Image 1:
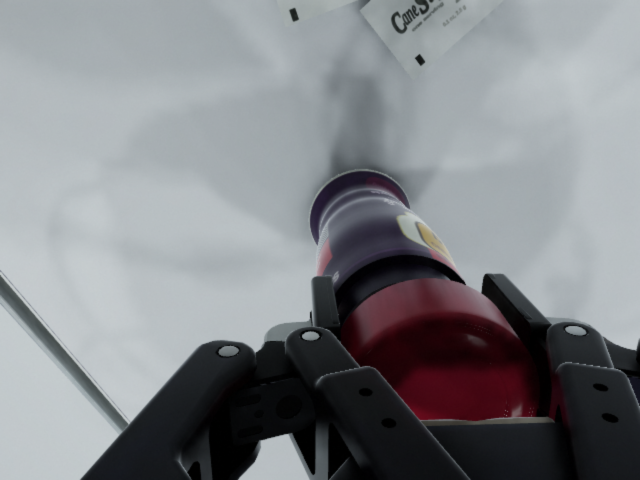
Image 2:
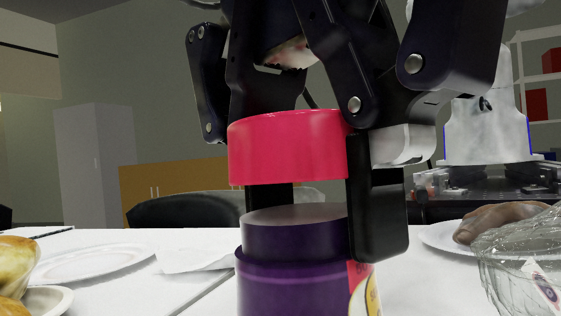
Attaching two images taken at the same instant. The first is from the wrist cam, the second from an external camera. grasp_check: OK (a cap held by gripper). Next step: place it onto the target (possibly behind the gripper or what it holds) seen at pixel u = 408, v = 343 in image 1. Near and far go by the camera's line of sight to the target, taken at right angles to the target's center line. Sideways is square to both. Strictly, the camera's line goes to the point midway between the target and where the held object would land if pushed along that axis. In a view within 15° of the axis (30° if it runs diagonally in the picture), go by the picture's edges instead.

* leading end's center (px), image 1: [422, 361]
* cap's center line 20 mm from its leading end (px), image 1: [439, 405]
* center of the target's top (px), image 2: [299, 212]
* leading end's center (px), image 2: [301, 180]
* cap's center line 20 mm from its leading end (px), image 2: [297, 124]
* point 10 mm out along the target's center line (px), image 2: [296, 183]
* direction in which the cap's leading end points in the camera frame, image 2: [0.07, 1.00, -0.06]
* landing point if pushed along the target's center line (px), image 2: [304, 211]
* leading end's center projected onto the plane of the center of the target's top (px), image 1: [413, 339]
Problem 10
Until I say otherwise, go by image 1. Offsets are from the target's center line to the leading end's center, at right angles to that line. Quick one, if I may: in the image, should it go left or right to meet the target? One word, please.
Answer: left
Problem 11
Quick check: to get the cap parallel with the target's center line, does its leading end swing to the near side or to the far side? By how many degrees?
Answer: near side, 4 degrees
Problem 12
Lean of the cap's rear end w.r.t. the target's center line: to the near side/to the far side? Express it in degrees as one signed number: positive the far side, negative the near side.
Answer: -4
